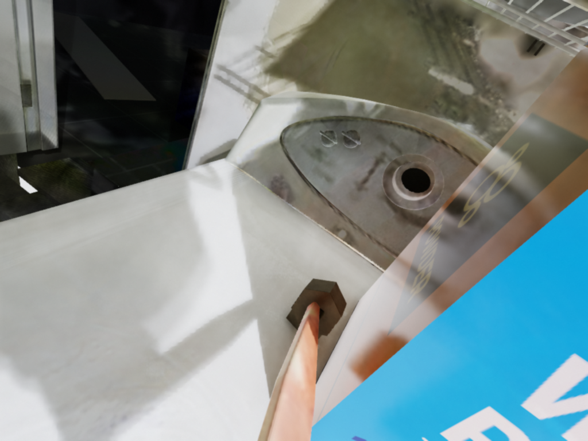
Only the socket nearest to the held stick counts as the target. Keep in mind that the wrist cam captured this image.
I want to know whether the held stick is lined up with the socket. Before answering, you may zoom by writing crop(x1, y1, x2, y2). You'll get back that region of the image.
crop(260, 260, 360, 360)
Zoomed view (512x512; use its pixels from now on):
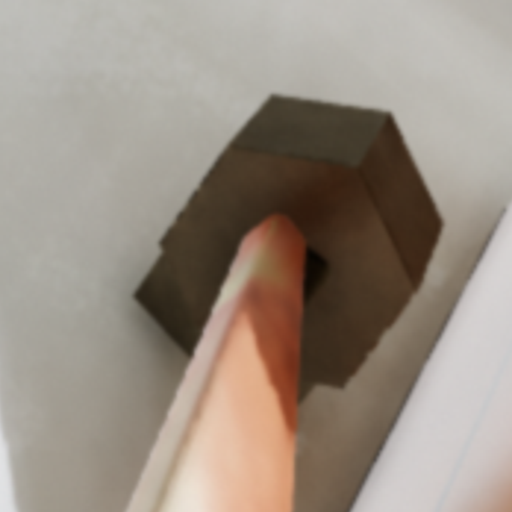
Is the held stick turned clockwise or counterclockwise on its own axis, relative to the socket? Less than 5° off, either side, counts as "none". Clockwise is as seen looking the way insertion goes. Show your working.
Across its leading end, its midline runs from (261, 219) to (290, 253)
Matched to the socket, that would run from (257, 223) to (294, 249)
So it's rolled about 15° clockwise
=> clockwise
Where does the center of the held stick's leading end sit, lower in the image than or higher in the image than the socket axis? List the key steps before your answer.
Leading end at (275, 236), socket at (284, 267)
Gap along the axis ≈ 2.3 mm
Pushed straight in, it lands at (280, 230)
Its miss has a component of 37.0 px toward the top of the picture
Scale that way ≈ 7.33 px/mm
Offset = 37.0 / 7.33 = 5.0 mm
=> higher
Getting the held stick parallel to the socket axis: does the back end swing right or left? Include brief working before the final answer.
Leading end at (275, 236)
50 mm back along its center line: (229, 449)
If it were straight, that would be at (156, 417)
The difference has a component of 71.9 px right
At about 9.75 px/mm, that's 71.9 / 9.75 = 7.4 mm
Its back end leans asin(7.4 / 50) = 9° that way, so its leading end points left
=> left
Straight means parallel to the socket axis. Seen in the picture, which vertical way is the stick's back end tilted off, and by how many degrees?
Down, 3°
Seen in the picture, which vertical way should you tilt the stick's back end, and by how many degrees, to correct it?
Up, 3°
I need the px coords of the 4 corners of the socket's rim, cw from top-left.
(270, 217), (335, 268), (298, 318), (233, 267)
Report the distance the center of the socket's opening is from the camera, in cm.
21.5 cm
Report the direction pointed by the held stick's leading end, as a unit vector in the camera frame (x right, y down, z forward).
[0.16, -0.14, 0.98]
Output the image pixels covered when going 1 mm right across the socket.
7.4
